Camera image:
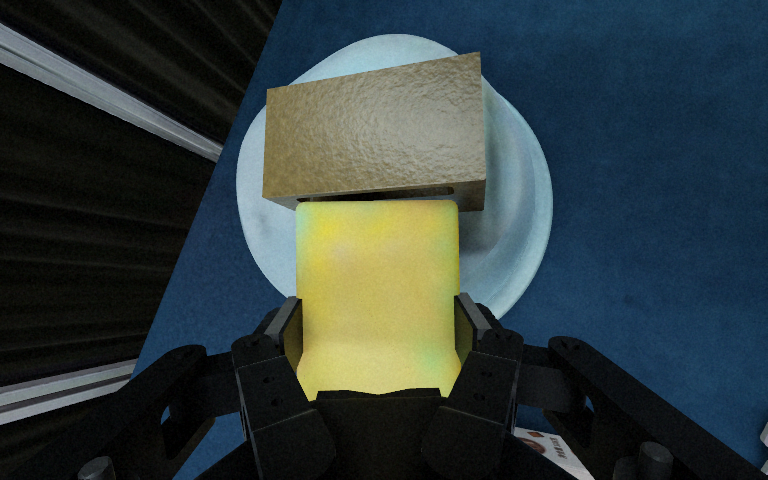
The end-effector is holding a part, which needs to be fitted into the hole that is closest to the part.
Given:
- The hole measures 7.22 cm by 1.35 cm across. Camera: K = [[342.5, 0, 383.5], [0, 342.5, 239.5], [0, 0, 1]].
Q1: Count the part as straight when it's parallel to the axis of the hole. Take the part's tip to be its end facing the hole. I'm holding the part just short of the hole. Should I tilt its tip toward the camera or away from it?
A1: Away from the camera.

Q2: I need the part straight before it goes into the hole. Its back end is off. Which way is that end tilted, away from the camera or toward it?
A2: Away from the camera.

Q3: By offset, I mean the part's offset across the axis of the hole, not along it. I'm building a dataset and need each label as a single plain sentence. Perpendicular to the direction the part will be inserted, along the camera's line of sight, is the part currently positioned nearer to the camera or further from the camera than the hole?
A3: It is positioned nearer to the camera.

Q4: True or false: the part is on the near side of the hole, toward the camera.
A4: True

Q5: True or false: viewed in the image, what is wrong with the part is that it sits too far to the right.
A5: True

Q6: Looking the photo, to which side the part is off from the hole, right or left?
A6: Right

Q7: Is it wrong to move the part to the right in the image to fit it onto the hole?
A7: Yes
